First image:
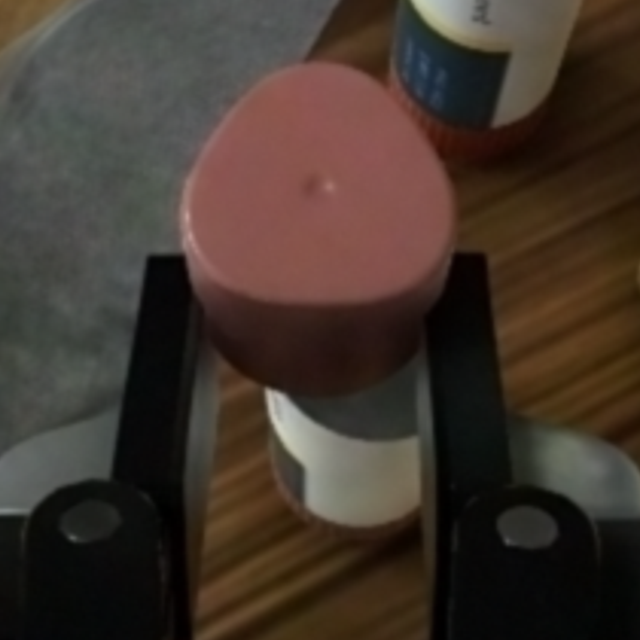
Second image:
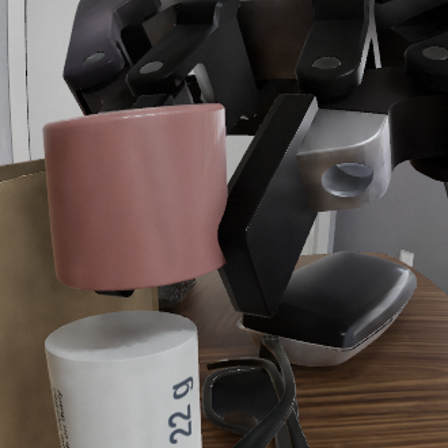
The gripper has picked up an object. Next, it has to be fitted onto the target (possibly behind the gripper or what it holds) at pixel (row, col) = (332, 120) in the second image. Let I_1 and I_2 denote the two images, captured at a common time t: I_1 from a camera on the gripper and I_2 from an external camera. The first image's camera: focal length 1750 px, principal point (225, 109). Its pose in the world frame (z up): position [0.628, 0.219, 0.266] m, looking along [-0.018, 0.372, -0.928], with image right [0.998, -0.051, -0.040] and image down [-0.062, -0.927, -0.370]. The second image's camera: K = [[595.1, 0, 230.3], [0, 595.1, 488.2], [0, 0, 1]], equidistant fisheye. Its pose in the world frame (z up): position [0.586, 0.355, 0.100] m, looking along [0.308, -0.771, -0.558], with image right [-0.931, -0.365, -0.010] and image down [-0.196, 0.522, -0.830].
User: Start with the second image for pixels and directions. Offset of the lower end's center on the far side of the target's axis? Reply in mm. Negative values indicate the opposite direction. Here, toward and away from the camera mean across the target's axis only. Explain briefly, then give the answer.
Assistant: The second image: lower end at (143, 262), target at (120, 332)
The first image: lower end at (316, 277), target at (377, 326)
Let g be the gap along the axis, d the offset away from the second image's camera, and s the offset to the right in the second image
s ≈ 4.6 mm
In the second image it looks 10.8 mm out along the axis: 0.95 g + 0.31 d - 0.01 s = 10.8
In the first image it looks 4.2 mm out along the axis: 0.26 g - 0.69 d - 0.68 s = 4.2
Solving: g = 13.3 mm, d = -5.6 mm
=> -5.6

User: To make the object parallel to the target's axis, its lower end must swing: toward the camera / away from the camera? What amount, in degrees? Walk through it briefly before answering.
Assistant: If it were straight, the object would be seen about 78° from end-on
It's seen about 74° from end-on
Its top leans 78 - 74 = 4° toward the camera, so its lower end points away from the camera
=> Toward, 4 deg

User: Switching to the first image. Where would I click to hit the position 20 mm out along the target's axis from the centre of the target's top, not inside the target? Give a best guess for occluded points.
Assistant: (384, 278)

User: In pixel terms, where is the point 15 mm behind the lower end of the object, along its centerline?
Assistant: (318, 224)

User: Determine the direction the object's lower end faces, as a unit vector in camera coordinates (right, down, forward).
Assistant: [0.04, 0.44, 0.90]

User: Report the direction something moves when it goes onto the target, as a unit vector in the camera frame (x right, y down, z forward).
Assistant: [0.04, 0.37, 0.93]

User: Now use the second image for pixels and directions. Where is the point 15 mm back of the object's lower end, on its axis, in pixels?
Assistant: (133, 171)

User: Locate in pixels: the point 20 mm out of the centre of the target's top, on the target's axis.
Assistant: (111, 219)

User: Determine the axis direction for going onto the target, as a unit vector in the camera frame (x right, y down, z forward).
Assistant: [0.01, 0.83, 0.56]

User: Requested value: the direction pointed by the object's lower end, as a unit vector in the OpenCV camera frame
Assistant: [0.05, 0.79, 0.61]

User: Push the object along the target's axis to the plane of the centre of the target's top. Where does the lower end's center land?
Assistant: (148, 340)

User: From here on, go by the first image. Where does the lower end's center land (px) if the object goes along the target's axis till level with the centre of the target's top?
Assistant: (315, 309)
